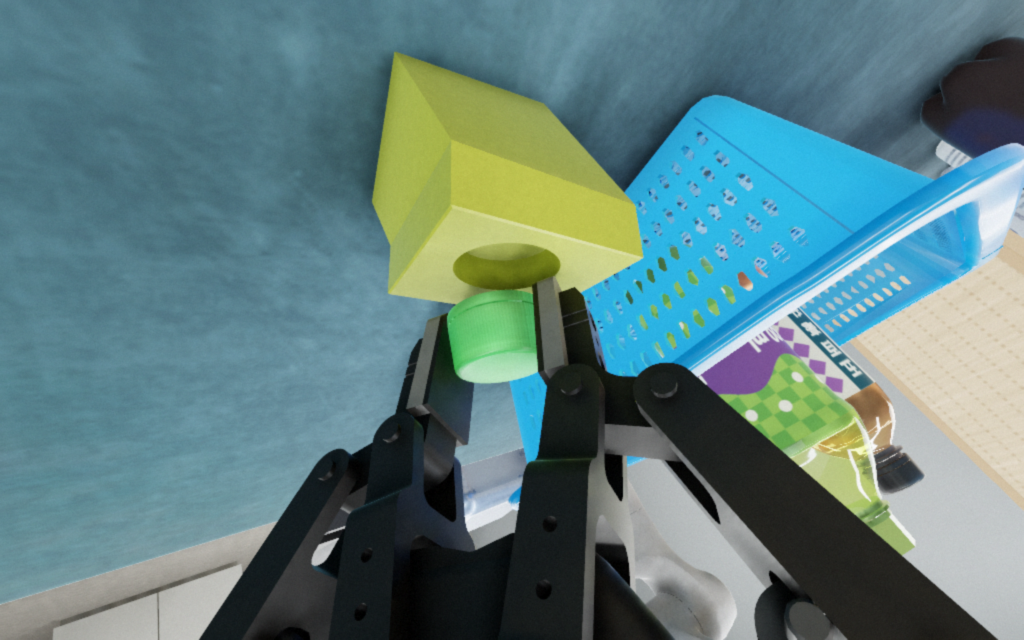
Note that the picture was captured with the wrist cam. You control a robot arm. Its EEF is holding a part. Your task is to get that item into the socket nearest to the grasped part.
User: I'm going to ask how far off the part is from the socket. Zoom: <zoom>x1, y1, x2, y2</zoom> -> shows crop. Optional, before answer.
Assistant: <zoom>350, 210, 570, 430</zoom>
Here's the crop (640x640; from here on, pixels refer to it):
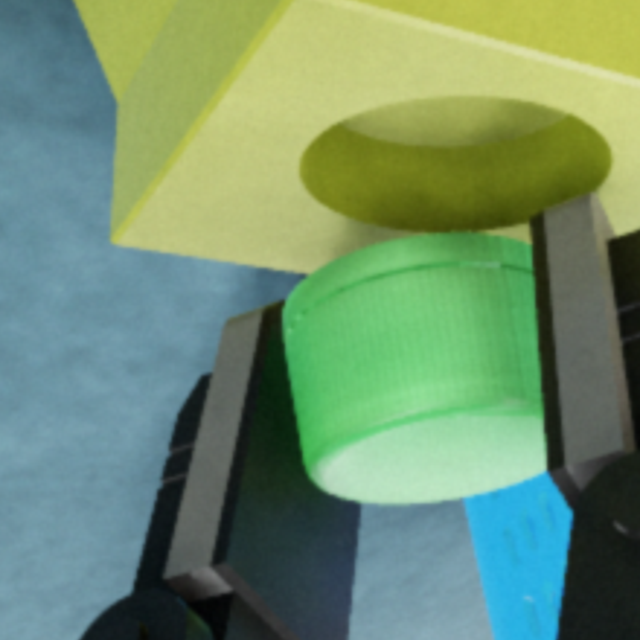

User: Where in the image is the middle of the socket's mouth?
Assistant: [456, 172]

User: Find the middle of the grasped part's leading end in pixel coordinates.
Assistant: [423, 302]

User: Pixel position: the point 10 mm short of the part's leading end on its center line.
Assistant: [437, 386]

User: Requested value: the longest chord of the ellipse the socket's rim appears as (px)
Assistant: 313

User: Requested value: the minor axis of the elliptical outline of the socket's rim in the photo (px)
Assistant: 136

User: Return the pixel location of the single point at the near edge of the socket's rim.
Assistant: [456, 95]

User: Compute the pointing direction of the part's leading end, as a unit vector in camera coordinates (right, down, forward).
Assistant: [-0.16, -0.89, 0.42]

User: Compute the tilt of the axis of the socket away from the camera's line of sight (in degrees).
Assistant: 65

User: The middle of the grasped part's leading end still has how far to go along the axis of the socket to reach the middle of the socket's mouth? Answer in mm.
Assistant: 10.4 mm

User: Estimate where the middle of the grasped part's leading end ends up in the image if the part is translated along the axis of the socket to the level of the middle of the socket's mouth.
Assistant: [421, 214]

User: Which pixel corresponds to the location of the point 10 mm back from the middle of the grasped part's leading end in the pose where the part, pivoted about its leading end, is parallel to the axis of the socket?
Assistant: [426, 391]

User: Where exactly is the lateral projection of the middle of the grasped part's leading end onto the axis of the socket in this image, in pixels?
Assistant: [459, 266]

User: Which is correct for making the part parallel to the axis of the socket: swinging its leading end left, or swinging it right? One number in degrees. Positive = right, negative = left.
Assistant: 7

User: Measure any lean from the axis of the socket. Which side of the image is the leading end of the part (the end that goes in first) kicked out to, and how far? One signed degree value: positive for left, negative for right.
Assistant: 7°

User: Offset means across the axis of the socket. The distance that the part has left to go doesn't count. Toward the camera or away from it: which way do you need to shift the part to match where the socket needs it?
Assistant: Toward

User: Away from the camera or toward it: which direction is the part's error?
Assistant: Away from the camera.

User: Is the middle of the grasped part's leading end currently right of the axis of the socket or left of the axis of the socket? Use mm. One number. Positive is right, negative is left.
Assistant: -3.9

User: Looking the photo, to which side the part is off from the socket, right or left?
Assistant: Left

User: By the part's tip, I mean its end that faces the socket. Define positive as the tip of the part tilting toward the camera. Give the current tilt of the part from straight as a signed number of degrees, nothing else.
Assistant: -7

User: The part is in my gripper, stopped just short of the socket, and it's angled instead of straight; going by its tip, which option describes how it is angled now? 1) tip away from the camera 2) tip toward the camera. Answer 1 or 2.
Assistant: 1
